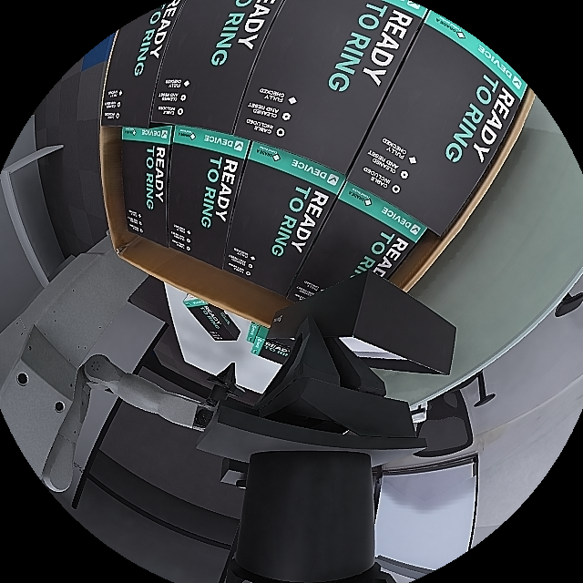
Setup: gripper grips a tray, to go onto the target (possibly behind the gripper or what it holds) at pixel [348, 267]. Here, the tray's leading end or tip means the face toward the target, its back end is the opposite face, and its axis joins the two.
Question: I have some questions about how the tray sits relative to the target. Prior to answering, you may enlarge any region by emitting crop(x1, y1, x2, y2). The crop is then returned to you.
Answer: crop(140, 120, 500, 480)
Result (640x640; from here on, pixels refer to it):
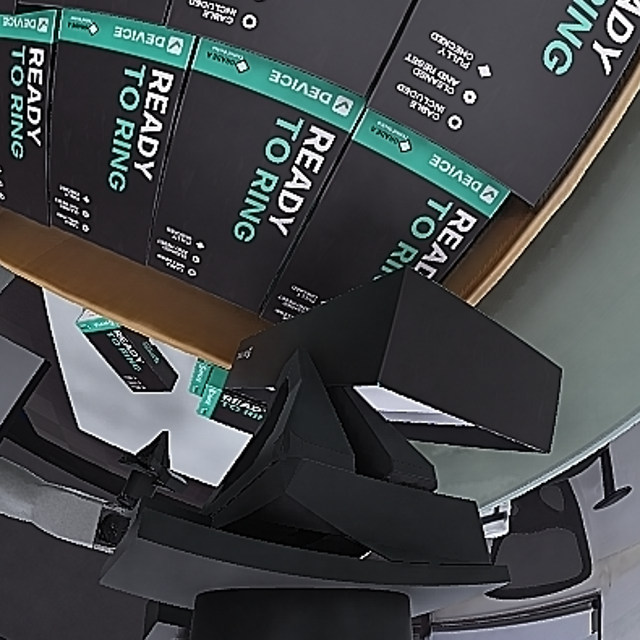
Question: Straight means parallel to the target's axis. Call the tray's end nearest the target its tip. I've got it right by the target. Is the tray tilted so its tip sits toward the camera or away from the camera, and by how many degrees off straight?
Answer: Tip toward the camera, 26°
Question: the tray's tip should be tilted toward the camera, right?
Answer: no
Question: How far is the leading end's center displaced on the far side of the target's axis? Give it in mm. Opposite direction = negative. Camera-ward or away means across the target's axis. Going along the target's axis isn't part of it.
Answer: 7
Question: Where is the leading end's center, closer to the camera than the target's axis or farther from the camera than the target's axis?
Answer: Farther
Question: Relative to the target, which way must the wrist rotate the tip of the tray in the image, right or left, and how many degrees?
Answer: Left, 11 degrees
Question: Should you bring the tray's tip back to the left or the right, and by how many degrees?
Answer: The left, 11°
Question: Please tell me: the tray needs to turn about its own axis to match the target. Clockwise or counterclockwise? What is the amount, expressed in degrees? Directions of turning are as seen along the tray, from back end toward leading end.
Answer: 8° counterclockwise
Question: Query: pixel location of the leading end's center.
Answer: (365, 353)
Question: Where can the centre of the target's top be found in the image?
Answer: (370, 261)
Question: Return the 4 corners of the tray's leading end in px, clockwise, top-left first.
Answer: (241, 339), (406, 263), (563, 368), (349, 385)
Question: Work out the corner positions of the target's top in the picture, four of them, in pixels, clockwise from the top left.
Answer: (369, 101), (513, 188), (365, 364), (257, 318)
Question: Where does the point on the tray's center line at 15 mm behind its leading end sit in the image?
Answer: (358, 378)
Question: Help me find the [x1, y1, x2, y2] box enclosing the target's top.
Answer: [257, 101, 513, 364]
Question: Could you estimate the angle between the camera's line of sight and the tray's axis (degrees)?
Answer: 74
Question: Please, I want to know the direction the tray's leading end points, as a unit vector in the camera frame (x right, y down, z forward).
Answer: [0.33, -0.89, 0.31]
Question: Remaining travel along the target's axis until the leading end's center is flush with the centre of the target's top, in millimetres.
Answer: 80 mm
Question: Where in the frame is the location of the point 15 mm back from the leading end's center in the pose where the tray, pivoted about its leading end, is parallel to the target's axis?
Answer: (364, 373)
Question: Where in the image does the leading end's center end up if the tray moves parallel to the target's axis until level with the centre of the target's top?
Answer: (370, 269)
